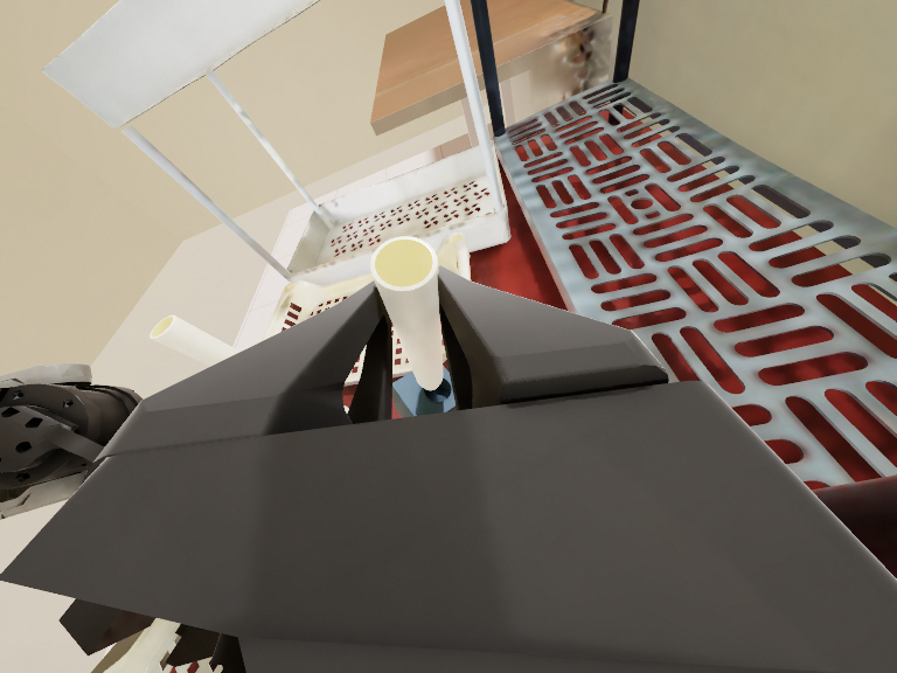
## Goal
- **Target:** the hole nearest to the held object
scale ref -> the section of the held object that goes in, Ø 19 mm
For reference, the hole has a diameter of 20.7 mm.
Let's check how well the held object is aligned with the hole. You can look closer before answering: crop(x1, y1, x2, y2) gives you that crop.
crop(370, 280, 500, 410)
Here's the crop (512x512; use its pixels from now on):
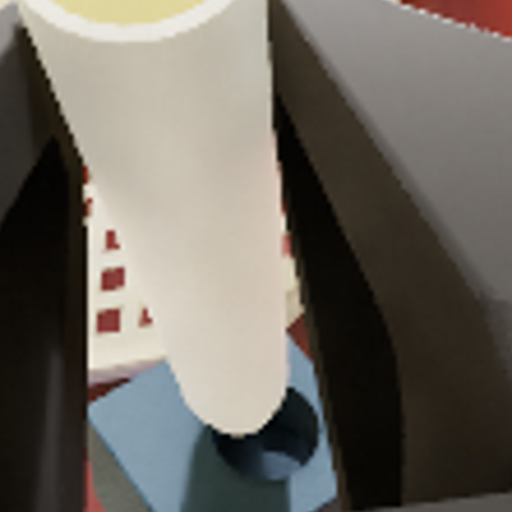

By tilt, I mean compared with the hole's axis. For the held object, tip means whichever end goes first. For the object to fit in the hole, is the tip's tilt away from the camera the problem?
Yes

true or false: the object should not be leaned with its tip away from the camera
true

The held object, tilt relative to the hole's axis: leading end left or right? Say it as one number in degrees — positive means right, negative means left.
+4

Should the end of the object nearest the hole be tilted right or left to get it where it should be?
left

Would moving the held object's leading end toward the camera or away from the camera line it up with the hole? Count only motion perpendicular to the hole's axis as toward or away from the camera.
toward

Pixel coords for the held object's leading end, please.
[239, 396]

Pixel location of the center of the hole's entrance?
[266, 428]

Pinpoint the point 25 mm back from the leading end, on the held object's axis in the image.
[231, 360]

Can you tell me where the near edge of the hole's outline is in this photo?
[262, 479]

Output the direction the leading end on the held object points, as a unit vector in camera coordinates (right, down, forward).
[0.00, 0.39, 0.92]

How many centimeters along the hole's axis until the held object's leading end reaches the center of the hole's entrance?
0.41 cm

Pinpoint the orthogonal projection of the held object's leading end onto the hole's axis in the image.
[267, 419]

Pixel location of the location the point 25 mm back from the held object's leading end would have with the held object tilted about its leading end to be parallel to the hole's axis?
[243, 327]
